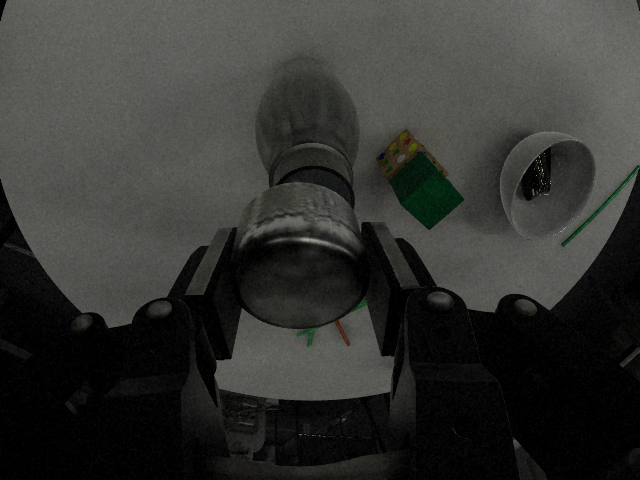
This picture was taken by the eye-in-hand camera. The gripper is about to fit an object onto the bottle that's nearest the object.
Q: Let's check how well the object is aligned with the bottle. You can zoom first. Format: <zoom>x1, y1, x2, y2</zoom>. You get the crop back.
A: <zoom>170, 140, 370, 340</zoom>
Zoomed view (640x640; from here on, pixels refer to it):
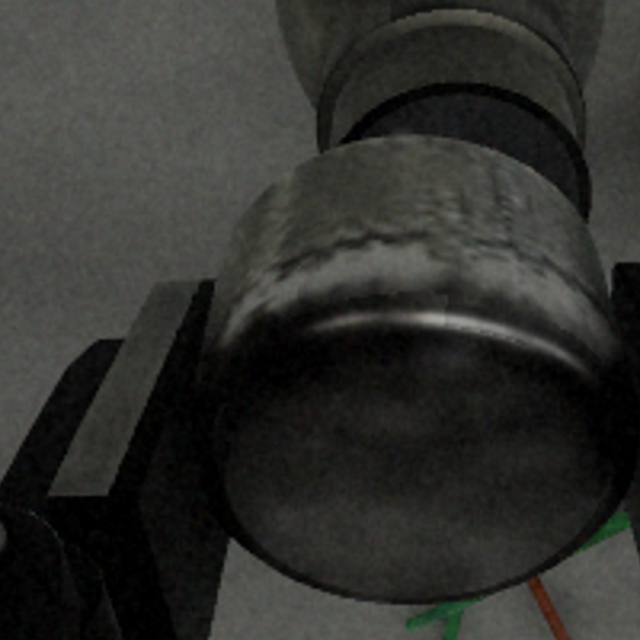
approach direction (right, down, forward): [-0.06, -0.62, 0.79]
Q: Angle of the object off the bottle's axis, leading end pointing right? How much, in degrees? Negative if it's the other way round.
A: 0
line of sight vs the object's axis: 38°
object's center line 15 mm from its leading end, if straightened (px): (412, 394)
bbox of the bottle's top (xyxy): [323, 82, 591, 311]
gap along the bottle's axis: 0.0186 m
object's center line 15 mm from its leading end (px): (412, 397)
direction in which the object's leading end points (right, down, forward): [-0.07, -0.63, 0.77]
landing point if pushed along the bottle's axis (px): (409, 202)
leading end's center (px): (410, 296)
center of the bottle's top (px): (457, 205)
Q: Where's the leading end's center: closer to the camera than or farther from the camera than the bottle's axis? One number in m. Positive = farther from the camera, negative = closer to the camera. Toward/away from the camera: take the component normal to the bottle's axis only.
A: -0.0008
